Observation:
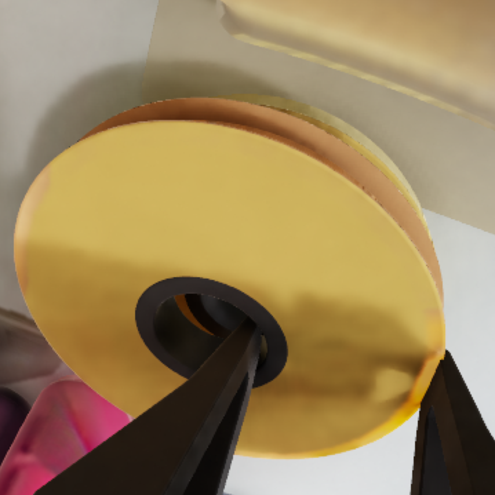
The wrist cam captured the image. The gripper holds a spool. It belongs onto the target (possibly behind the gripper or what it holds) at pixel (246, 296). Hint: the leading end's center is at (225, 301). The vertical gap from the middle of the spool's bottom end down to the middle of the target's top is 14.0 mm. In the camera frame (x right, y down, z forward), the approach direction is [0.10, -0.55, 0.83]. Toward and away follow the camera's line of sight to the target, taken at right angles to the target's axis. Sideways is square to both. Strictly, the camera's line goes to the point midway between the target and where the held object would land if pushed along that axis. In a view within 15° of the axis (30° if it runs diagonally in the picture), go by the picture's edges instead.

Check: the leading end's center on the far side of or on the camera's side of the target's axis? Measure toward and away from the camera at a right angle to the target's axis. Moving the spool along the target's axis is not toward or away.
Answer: Camera's side
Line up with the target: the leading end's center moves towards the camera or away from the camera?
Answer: Away
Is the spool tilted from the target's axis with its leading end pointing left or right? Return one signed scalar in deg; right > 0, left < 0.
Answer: +2
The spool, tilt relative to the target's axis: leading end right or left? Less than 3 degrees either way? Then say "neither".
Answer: neither
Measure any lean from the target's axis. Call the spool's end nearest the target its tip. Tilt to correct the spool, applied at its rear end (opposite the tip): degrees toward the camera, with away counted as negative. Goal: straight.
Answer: 8°
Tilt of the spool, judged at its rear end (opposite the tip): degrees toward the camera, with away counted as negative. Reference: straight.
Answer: -8°
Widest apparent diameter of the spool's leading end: 415 px
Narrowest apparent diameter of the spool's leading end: 305 px
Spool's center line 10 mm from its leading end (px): (215, 326)
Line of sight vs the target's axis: 36 degrees
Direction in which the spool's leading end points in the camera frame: [0.18, -0.65, 0.74]
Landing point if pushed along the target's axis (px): (235, 276)
